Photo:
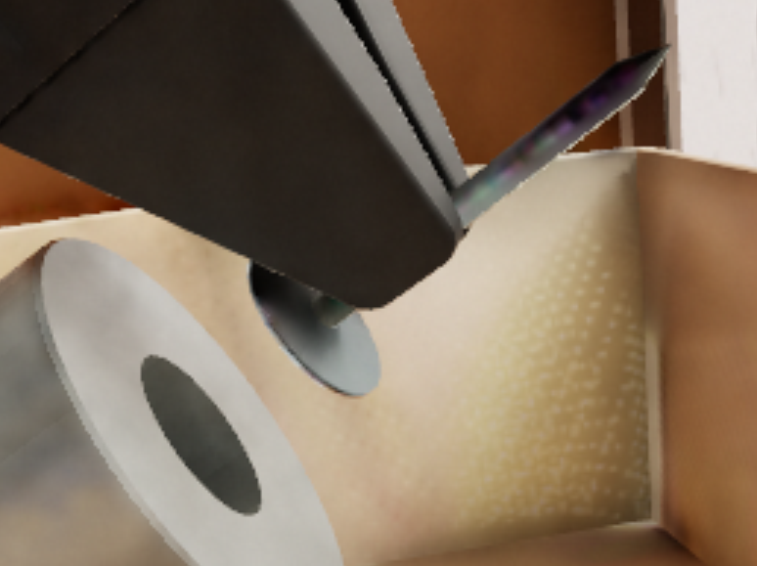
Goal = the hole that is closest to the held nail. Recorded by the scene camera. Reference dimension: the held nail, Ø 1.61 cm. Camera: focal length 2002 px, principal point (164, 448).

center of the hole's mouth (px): (202, 434)
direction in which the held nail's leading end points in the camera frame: [-0.67, 0.53, 0.52]
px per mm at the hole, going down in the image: 11.2
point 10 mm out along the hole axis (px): (289, 371)

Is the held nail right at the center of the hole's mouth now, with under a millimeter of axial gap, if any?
no
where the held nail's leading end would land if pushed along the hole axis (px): (194, 407)

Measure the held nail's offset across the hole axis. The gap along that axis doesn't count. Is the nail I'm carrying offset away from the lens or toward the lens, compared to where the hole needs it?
It's offset away from the lens.

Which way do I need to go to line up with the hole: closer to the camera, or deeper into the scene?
Closer to the camera.

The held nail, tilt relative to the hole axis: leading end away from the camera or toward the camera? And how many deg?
away, 12°

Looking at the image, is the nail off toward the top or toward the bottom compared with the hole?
It's off toward the top of the image.

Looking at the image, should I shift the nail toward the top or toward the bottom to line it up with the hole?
Shift it toward the bottom of the image.
